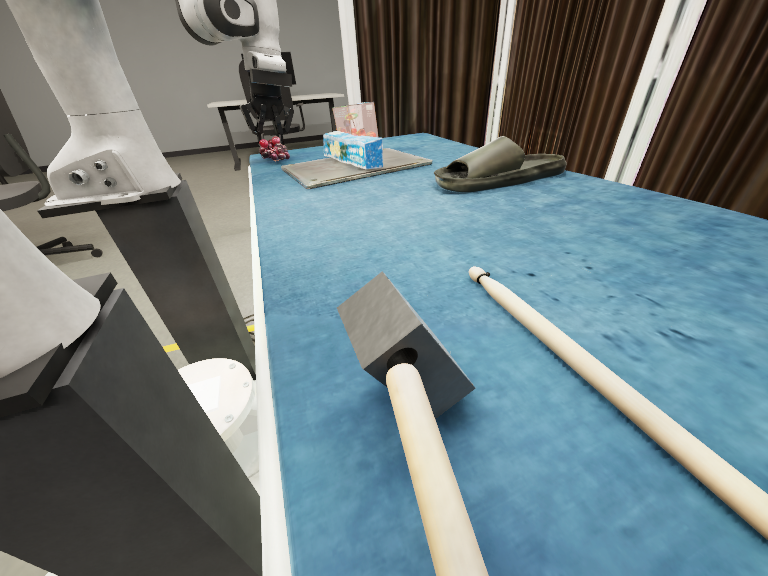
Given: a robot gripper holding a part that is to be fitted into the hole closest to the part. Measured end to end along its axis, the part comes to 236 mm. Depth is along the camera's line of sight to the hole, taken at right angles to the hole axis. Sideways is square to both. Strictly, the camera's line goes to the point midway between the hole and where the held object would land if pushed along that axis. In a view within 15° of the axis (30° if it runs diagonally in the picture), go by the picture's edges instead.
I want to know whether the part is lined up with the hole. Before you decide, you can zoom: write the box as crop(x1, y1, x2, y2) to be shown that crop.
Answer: crop(300, 300, 500, 500)
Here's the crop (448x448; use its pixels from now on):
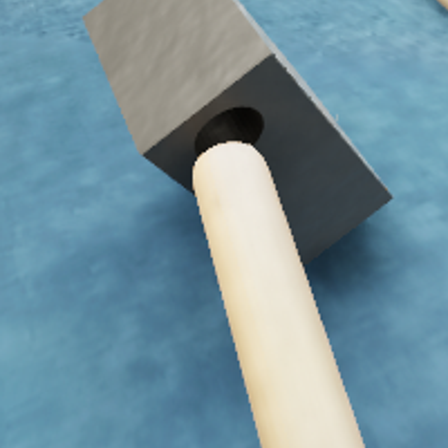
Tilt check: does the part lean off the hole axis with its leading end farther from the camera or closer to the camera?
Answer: Closer
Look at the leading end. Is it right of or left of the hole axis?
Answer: Left
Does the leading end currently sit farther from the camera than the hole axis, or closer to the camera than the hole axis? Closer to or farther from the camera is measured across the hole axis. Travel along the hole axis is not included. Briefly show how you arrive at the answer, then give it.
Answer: Leading end at (223, 153), hole at (229, 135)
Gap along the axis ≈ 5.9 mm
Pushed straight in, it lands at (211, 132)
Its miss has a component of 12.0 px closer to the camera
Scale that way ≈ 3.1 px/mm
Offset = 12.0 / 3.1 = 3.9 mm
Answer: Closer
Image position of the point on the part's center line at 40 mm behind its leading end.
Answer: (286, 377)
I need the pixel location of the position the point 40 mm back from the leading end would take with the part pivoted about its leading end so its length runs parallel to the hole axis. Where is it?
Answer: (327, 341)
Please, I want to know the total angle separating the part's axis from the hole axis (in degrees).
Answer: 16°
